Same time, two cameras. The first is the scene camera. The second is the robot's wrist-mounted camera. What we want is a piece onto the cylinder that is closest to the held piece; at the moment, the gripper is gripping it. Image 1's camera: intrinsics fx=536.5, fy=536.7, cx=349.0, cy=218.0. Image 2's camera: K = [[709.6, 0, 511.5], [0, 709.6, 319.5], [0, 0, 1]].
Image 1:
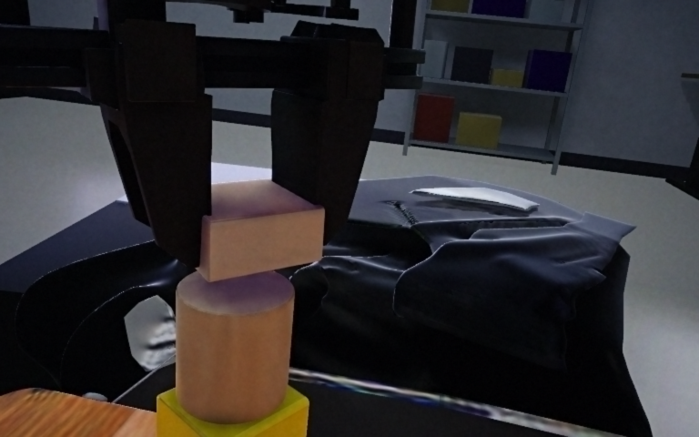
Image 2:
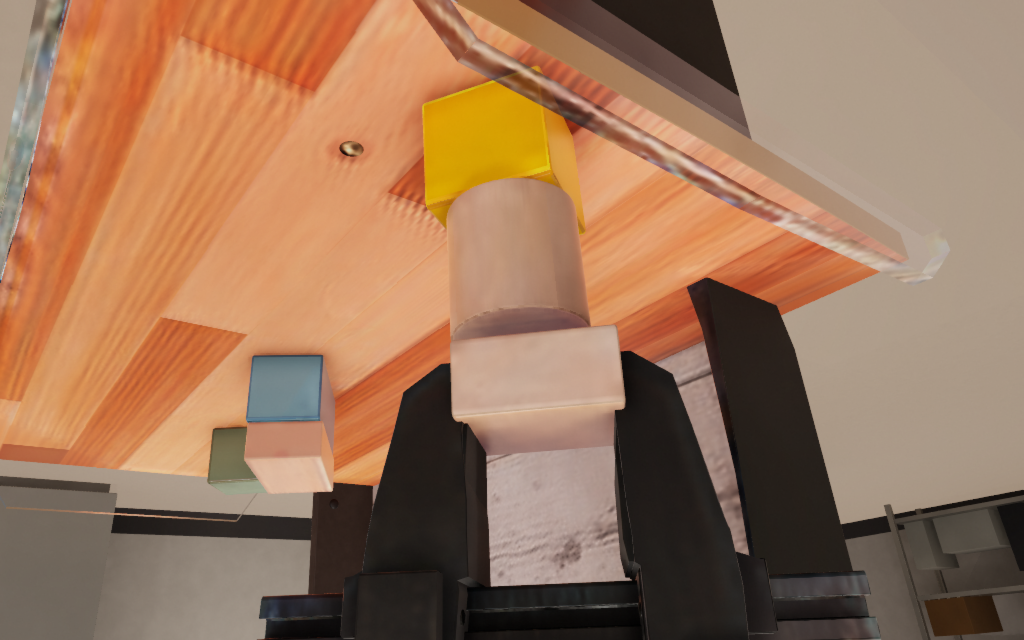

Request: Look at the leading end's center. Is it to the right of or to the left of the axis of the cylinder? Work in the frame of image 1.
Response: right
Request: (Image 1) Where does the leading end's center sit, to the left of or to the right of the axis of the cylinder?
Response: right
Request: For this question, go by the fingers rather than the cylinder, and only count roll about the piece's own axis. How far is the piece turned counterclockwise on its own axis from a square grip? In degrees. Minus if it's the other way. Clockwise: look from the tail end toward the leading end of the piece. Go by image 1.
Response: 1
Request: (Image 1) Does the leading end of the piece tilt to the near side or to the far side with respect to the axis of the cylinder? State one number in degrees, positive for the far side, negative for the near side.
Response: 1
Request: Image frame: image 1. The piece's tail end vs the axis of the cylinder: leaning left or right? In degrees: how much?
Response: left, 1°
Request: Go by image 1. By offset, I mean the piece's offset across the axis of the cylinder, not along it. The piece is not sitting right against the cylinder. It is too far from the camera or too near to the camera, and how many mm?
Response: Too far from the camera, by 6 mm.
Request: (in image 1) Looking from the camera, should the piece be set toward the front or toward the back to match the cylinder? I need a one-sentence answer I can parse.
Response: It should be set toward the front.
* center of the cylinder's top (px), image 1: (236, 286)
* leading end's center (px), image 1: (243, 250)
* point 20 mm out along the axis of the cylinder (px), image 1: (239, 210)
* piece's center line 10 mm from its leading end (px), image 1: (244, 213)
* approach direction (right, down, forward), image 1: [-0.10, 0.95, 0.30]
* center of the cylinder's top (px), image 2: (521, 338)
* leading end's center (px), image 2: (539, 359)
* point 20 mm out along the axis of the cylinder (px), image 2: (528, 432)
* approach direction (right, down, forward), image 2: [-0.07, -0.90, 0.43]
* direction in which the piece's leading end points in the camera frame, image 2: [-0.05, -0.91, 0.42]
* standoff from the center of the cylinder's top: 0.7 cm
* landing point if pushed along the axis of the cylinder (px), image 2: (536, 326)
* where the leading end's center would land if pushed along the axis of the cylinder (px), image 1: (242, 276)
